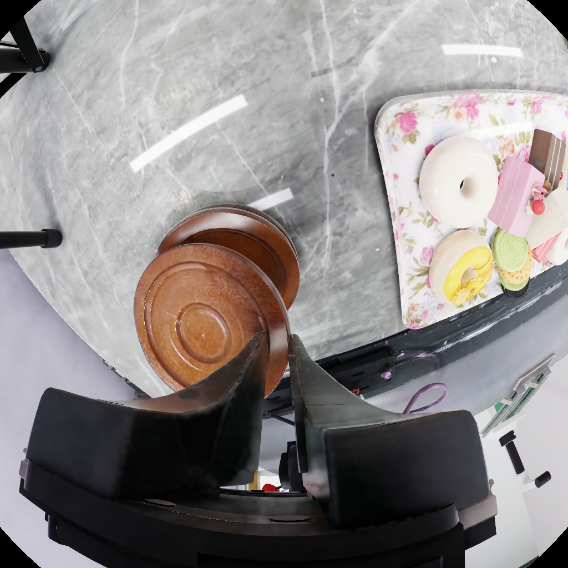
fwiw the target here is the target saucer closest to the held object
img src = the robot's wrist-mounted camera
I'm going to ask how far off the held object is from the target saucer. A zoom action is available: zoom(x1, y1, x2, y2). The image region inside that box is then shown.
zoom(50, 140, 390, 480)
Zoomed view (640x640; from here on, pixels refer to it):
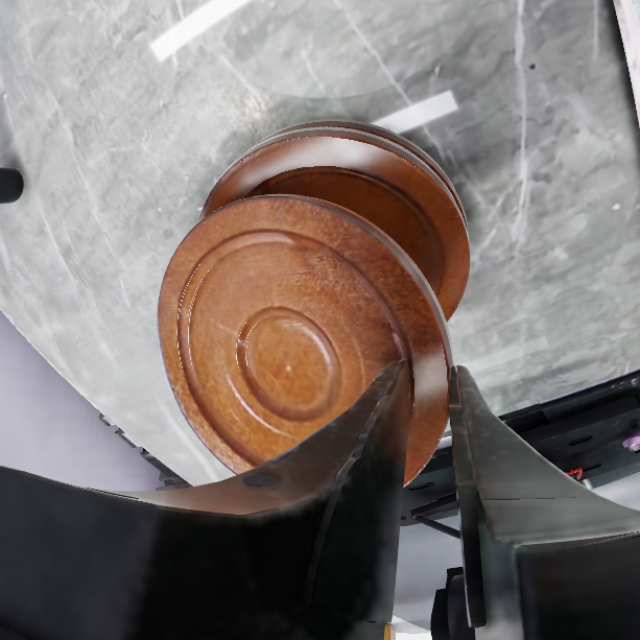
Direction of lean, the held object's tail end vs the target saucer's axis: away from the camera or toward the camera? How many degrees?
Toward, 19°
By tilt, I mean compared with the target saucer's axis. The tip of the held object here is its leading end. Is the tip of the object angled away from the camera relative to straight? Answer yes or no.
yes
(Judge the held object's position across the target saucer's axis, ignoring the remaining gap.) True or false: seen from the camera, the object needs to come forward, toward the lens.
True
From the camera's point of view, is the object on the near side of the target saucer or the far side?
The far side.
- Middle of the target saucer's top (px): (329, 269)
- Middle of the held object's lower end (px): (296, 358)
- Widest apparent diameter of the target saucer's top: 275 px
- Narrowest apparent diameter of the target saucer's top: 227 px
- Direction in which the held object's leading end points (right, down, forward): [0.21, -0.19, 0.96]
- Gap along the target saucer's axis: 41.2 mm
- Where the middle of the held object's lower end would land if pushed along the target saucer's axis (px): (313, 285)
